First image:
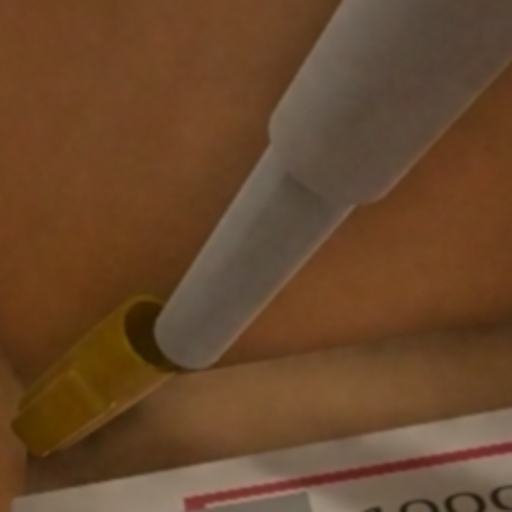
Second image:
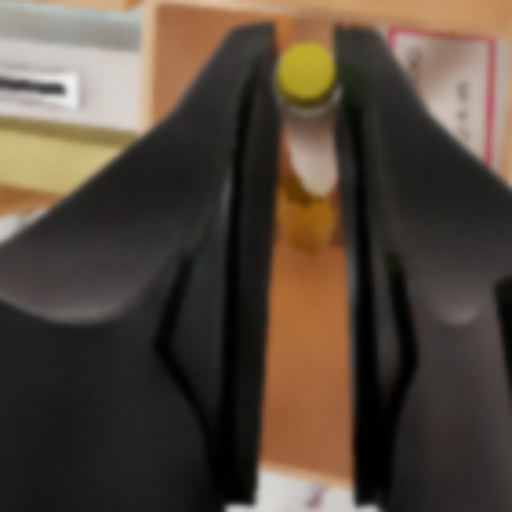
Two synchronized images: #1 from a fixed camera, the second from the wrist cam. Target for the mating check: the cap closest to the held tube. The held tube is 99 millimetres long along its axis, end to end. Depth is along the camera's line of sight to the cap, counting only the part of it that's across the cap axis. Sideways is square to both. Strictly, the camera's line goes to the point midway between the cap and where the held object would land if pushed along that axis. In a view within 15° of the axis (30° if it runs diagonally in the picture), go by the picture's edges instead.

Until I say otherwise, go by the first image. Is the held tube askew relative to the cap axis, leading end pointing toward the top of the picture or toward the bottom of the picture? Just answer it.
down

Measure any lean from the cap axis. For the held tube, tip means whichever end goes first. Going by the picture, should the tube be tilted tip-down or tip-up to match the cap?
tip-up

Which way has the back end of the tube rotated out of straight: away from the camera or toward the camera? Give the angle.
Toward the camera, 9°

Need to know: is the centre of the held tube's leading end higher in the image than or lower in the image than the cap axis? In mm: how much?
2.4 mm lower
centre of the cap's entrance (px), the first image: (155, 333)
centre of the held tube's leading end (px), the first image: (188, 336)
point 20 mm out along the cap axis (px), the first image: (282, 233)
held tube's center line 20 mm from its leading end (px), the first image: (287, 208)
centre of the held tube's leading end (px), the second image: (319, 177)
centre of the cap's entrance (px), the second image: (306, 187)
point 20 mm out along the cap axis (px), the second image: (308, 152)
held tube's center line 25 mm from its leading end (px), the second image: (317, 160)
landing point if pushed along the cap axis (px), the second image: (318, 186)
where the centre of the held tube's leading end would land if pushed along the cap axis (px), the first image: (162, 355)

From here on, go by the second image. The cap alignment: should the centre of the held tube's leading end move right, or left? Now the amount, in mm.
2.7 mm left

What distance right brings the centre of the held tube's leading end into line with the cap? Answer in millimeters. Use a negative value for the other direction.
-2.7
